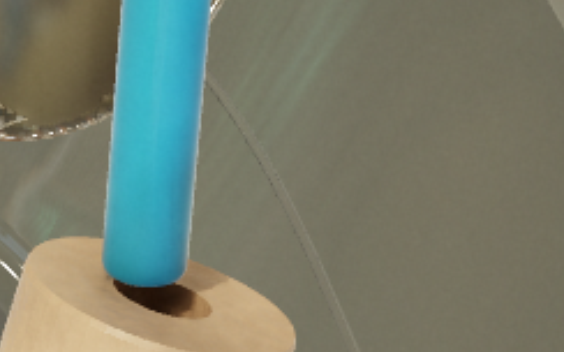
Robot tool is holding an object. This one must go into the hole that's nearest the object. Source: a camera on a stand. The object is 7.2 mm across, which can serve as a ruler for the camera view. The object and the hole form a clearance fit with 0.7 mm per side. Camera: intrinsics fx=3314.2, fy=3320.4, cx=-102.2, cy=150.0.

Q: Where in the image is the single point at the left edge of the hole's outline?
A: (113, 280)
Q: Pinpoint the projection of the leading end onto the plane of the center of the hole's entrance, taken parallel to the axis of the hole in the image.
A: (140, 283)
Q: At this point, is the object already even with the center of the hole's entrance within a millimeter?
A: Yes
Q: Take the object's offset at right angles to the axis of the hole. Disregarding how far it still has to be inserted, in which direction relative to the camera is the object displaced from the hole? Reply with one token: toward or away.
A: away
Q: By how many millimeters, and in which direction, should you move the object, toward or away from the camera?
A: 1.3 mm toward the camera
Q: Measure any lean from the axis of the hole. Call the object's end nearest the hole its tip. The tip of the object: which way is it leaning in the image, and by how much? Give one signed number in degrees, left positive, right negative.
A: -12°
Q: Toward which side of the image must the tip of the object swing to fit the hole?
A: Left
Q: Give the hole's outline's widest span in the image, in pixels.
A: 103
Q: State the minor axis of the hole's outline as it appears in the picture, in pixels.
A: 33
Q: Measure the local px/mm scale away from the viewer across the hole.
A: 3.9
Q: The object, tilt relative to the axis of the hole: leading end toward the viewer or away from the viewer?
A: Away
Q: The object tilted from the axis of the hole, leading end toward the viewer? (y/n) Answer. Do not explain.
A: No
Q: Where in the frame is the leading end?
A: (143, 274)
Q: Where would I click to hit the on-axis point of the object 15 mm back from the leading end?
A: (157, 108)
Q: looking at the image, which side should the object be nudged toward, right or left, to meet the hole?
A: right
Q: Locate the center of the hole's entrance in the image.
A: (162, 296)
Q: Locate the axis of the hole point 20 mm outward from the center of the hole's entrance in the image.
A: (234, 74)
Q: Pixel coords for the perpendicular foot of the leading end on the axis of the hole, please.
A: (165, 286)
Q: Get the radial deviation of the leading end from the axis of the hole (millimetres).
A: 2.4
